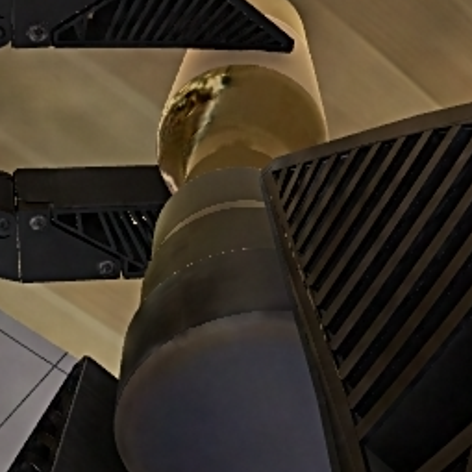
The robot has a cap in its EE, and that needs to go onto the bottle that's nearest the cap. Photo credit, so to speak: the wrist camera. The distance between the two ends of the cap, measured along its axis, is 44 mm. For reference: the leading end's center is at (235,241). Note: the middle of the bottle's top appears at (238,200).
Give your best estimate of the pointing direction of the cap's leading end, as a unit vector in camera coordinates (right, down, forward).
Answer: [-0.01, -0.51, 0.86]
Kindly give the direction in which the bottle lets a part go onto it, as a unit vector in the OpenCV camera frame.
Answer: [0.11, -0.54, 0.83]
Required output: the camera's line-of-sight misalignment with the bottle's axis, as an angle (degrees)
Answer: 27°
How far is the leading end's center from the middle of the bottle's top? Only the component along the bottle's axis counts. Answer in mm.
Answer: 38.7 mm
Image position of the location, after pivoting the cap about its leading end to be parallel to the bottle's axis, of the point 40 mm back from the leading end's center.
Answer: (219,415)
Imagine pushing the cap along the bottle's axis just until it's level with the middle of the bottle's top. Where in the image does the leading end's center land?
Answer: (243,149)
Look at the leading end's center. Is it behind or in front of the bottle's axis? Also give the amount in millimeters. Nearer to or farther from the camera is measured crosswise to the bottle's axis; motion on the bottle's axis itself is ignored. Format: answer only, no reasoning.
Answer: in front, 12.2 mm
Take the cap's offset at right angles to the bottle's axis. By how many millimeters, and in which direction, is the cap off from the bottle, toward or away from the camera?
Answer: 12.2 mm toward the camera
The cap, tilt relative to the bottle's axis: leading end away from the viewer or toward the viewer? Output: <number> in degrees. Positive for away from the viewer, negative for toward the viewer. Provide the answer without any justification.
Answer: 3
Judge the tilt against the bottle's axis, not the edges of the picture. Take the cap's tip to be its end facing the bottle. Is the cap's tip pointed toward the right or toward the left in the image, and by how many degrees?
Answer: Toward the left, 7°
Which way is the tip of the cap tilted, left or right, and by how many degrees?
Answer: Left, 7 degrees
